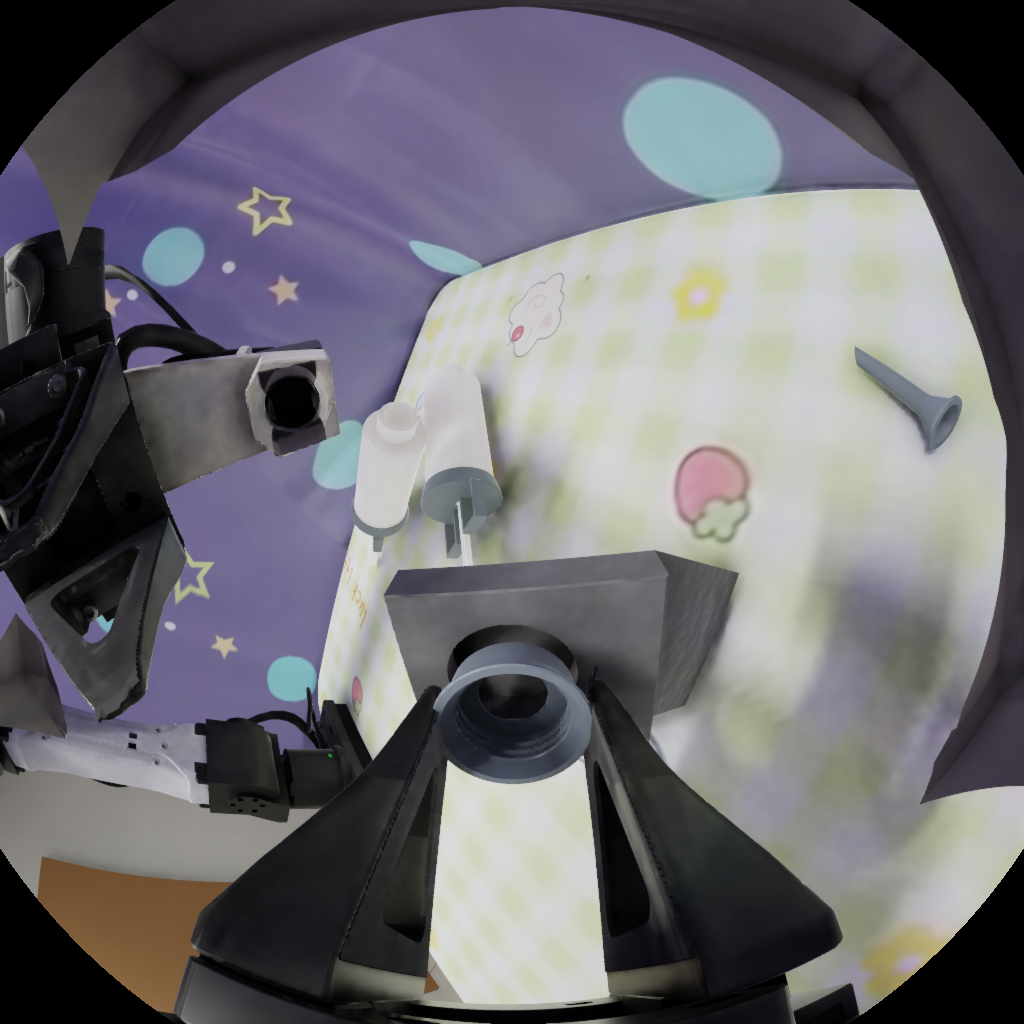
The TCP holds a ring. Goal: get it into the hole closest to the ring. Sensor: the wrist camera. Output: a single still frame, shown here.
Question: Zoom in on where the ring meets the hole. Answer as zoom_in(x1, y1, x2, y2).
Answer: zoom_in(360, 590, 600, 830)
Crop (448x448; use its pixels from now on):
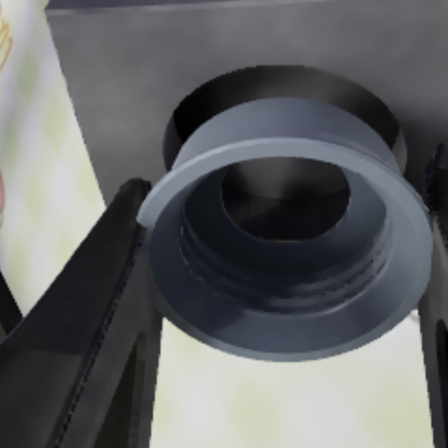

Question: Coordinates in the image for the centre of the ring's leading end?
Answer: (285, 192)

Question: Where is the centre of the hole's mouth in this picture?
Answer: (283, 161)

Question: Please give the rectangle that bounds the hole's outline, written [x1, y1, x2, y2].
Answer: [163, 64, 406, 240]

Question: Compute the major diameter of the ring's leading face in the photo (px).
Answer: 230 px

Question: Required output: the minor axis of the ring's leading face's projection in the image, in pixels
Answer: 182 px

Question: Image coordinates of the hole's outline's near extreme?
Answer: (289, 64)

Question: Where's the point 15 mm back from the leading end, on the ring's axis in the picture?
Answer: (283, 264)

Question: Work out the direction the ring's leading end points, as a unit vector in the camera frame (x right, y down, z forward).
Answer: [0.02, -0.19, 0.98]

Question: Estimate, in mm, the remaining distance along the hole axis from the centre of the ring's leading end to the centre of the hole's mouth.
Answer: 6.3 mm

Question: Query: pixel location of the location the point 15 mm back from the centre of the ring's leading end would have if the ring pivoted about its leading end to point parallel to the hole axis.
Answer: (280, 278)

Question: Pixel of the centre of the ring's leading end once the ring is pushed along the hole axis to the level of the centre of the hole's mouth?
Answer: (287, 161)

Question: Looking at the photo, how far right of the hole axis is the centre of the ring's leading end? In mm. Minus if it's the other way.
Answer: 0.5

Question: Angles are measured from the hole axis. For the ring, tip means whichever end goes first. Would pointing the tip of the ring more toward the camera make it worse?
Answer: No

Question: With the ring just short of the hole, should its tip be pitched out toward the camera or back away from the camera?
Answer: Out toward the camera
